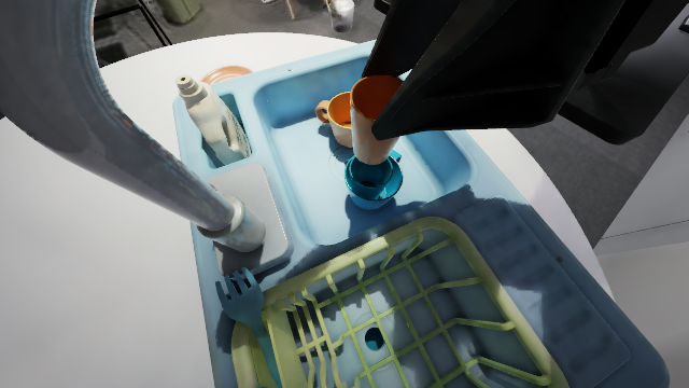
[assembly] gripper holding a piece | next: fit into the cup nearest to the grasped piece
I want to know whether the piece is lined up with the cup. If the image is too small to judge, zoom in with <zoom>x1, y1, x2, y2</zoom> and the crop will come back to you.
<zoom>290, 60, 440, 210</zoom>
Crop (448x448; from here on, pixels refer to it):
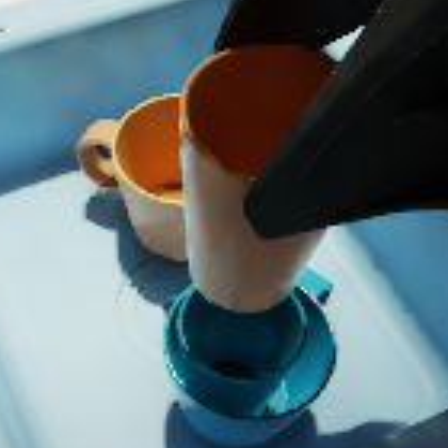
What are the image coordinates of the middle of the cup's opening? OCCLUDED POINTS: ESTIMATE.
[242, 323]
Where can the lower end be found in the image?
[243, 267]
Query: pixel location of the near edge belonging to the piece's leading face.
[233, 312]
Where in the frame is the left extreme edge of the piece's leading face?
[189, 256]
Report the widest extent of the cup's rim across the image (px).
121 px
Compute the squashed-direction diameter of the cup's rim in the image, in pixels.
103 px
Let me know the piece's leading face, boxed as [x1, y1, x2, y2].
[188, 224, 297, 314]
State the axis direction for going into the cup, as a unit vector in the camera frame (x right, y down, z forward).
[-0.01, 0.42, 0.91]
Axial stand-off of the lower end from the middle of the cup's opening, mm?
26 mm
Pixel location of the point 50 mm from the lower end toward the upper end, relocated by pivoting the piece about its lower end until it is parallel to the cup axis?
[272, 119]
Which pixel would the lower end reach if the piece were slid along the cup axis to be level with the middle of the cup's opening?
[232, 317]
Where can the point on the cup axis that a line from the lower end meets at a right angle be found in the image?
[254, 273]
